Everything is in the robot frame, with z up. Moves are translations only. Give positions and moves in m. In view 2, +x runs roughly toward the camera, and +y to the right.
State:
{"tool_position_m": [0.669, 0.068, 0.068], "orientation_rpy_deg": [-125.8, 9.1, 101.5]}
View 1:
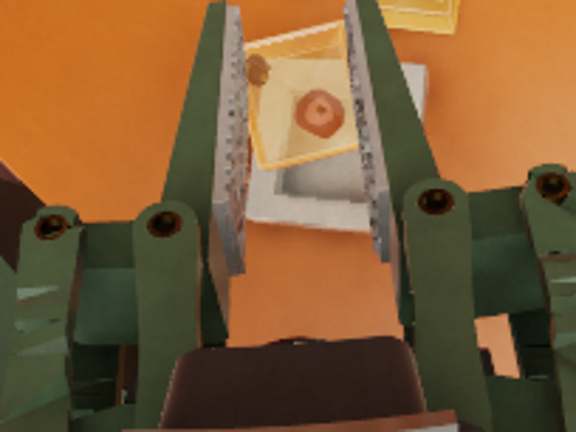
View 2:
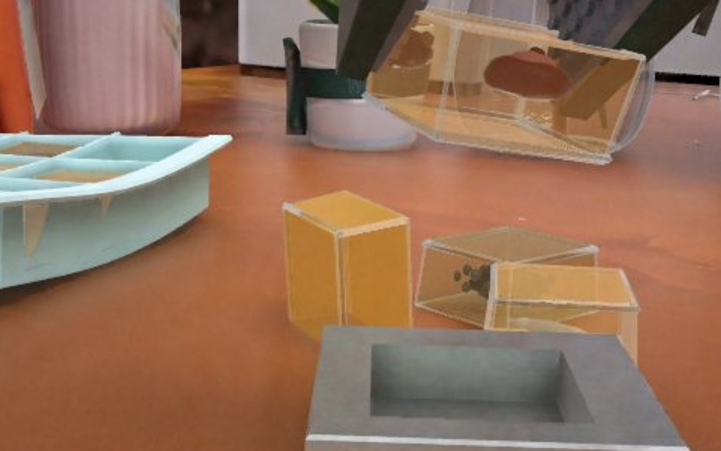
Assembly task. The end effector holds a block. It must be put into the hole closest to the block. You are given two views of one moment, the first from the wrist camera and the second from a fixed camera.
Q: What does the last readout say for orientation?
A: [-125.8, 9.1, 101.5]
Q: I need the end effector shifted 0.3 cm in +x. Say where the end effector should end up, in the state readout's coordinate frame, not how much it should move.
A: [0.672, 0.068, 0.068]
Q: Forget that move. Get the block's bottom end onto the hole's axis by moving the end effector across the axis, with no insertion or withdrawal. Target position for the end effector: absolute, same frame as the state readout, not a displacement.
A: [0.673, 0.069, 0.068]
